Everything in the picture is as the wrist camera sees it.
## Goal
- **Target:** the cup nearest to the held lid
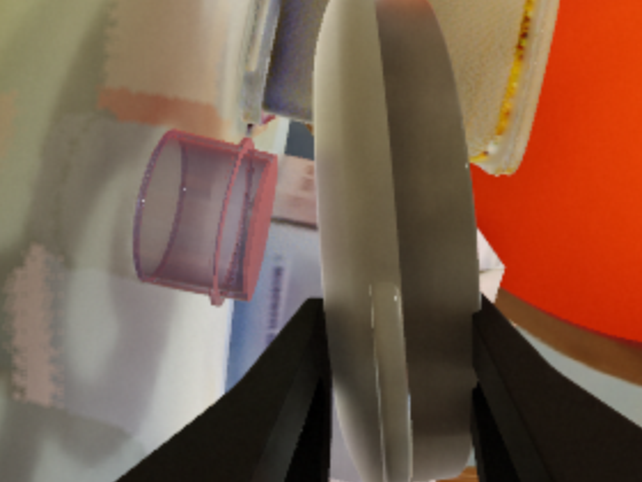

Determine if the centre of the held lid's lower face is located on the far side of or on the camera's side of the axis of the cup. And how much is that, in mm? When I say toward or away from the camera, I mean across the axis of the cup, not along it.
Can't tell exactly from this view: somewhere between 15.0 mm to the camera's side and 12.0 mm to the far side. A closer look or another angle would help.
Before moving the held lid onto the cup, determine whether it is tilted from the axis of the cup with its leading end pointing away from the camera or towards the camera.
away
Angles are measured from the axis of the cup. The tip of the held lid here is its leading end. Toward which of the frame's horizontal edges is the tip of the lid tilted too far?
Toward the bottom edge
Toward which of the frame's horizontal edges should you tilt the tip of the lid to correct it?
Toward the top edge
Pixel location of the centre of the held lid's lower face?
[328, 243]
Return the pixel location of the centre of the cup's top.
[262, 228]
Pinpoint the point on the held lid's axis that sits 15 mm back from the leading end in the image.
[386, 239]
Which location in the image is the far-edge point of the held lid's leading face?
[334, 241]
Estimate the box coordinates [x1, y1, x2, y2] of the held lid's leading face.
[311, 30, 345, 454]
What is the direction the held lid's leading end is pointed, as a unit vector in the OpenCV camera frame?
[-0.99, 0.06, -0.09]
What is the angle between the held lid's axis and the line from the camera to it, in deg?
88
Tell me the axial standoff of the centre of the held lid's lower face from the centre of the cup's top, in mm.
18.0
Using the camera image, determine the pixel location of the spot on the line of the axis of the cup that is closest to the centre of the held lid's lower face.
[328, 241]
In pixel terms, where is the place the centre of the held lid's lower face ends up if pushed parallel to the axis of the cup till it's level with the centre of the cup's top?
[261, 229]
